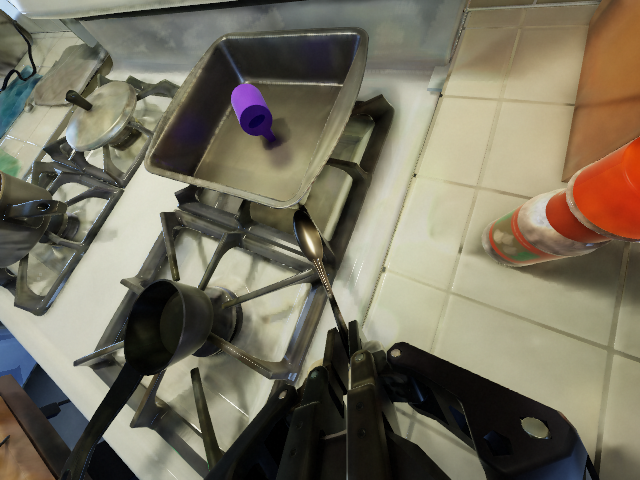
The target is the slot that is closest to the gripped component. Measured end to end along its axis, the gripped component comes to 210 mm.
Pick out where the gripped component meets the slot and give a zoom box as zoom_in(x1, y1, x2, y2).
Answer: zoom_in(120, 20, 390, 290)
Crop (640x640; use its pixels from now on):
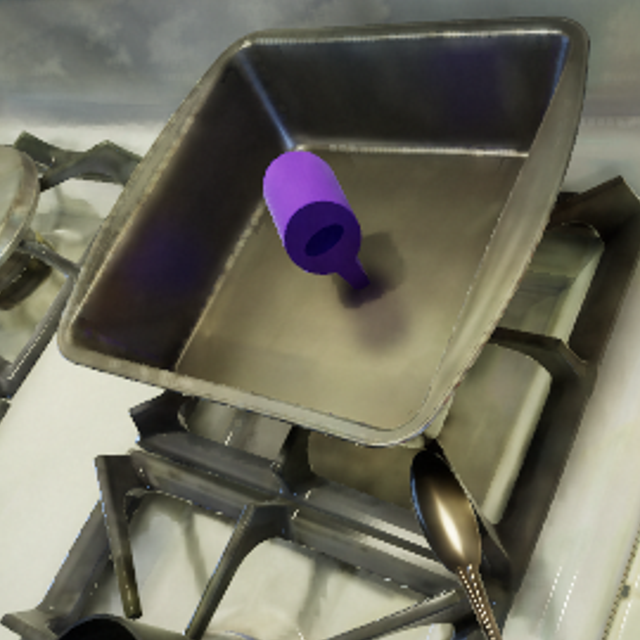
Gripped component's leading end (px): (419, 451)
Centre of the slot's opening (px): (324, 240)
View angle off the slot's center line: 36 degrees
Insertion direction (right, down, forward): [-0.40, -0.85, 0.34]
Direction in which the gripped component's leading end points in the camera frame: [-0.36, -0.84, 0.40]
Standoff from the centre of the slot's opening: 121 mm
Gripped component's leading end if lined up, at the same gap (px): (414, 438)
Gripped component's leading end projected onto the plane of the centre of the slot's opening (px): (332, 259)
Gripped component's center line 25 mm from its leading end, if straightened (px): (442, 501)

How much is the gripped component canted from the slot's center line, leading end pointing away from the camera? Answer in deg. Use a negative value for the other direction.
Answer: 4

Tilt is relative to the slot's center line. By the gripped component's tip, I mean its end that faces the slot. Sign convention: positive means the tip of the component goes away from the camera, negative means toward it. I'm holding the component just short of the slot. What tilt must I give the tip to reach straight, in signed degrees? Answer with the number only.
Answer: -4

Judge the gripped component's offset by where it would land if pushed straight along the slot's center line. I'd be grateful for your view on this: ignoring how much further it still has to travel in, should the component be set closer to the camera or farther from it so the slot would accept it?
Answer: closer

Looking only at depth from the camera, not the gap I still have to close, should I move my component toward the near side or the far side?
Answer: Toward the near side.

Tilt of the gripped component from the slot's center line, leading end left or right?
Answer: Right
